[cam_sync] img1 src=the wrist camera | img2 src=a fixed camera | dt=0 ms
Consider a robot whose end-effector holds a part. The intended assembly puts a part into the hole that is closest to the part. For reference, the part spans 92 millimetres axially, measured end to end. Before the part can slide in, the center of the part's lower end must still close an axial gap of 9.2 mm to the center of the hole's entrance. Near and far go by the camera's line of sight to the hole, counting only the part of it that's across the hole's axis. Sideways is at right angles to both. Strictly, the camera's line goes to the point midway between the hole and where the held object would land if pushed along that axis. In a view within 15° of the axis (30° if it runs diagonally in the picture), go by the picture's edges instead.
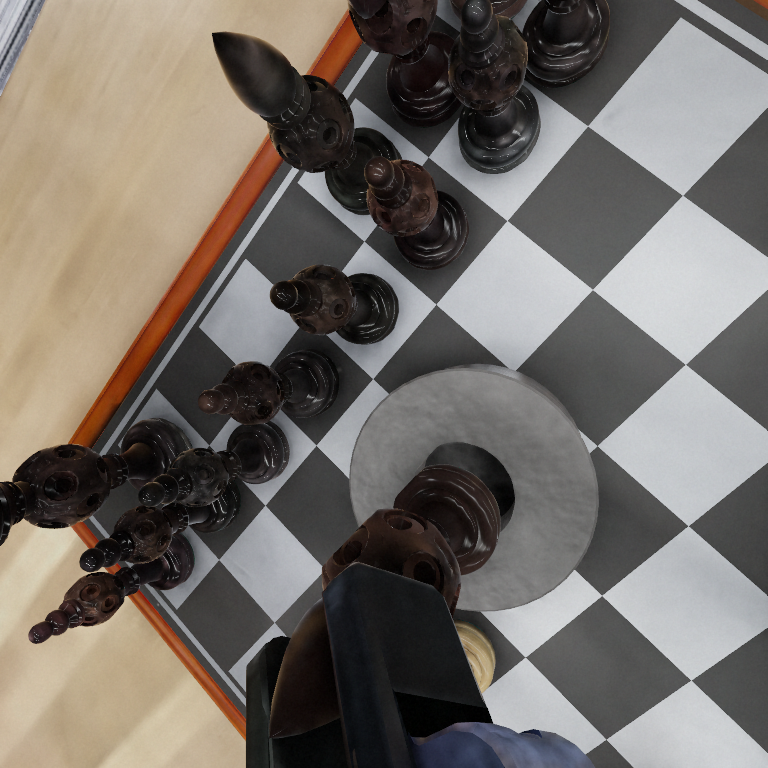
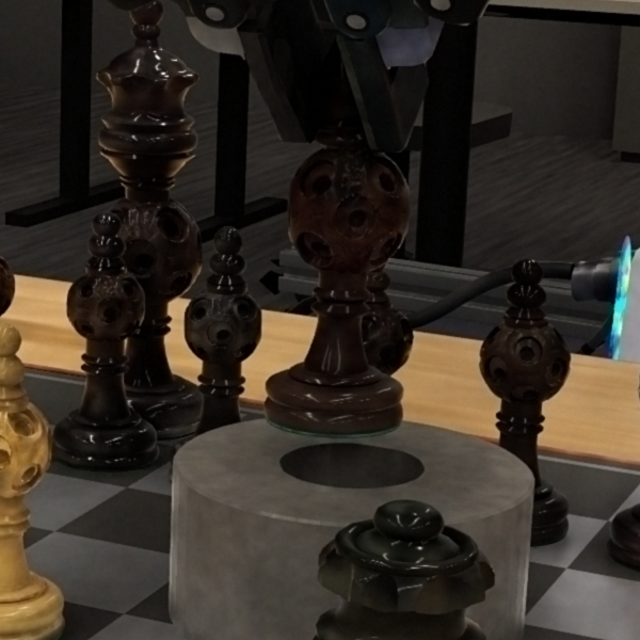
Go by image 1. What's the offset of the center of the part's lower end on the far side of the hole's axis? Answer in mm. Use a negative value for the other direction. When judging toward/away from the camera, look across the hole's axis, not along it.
5.0
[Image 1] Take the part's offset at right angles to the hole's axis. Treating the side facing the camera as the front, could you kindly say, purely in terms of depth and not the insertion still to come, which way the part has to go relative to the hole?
Toward the front
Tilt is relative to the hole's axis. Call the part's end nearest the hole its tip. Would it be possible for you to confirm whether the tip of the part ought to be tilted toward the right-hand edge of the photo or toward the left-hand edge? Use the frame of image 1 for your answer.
It ought to be tilted toward the left-hand edge.
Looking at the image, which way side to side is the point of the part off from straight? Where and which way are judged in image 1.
Right
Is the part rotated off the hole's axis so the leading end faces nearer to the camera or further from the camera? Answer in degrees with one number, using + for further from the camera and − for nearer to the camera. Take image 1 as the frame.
1
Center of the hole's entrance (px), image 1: [463, 492]
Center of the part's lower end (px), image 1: [450, 514]
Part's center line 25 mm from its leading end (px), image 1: [426, 544]
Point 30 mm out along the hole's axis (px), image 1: [445, 527]
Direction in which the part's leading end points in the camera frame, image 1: [0.37, -0.04, 0.93]
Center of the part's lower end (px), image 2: [331, 423]
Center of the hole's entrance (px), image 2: [352, 465]
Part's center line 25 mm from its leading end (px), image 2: [339, 310]
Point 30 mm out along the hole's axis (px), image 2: [359, 333]
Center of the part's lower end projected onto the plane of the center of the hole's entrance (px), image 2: [330, 462]
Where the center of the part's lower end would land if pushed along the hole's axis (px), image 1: [455, 504]
